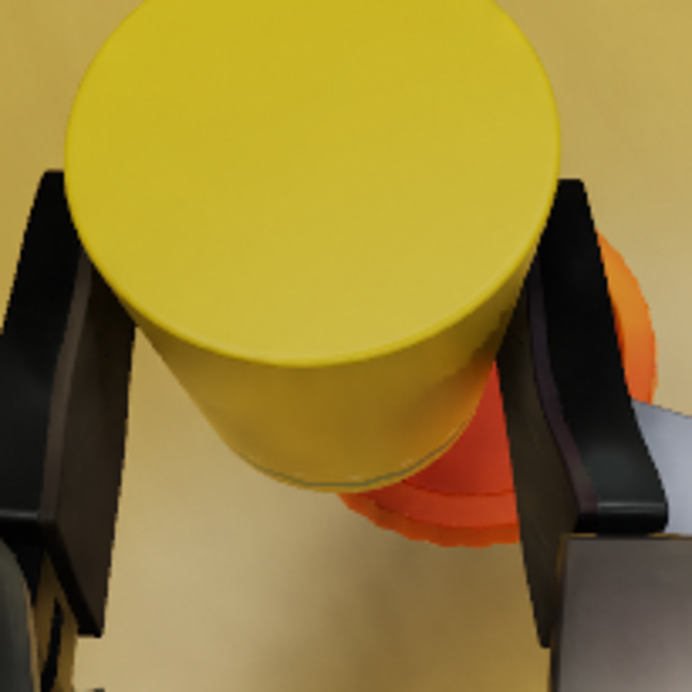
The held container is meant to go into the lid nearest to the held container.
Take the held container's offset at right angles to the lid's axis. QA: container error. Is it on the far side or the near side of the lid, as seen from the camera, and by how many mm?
Near side, 5 mm
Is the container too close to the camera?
Yes.
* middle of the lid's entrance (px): (469, 346)
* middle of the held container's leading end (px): (339, 352)
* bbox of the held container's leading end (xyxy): [193, 221, 489, 495]
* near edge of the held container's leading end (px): (345, 495)
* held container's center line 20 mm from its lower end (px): (329, 279)
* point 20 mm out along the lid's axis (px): (473, 283)
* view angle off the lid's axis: 21 degrees
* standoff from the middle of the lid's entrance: 14 mm
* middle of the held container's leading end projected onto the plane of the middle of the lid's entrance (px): (347, 390)
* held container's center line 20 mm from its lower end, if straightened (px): (326, 283)
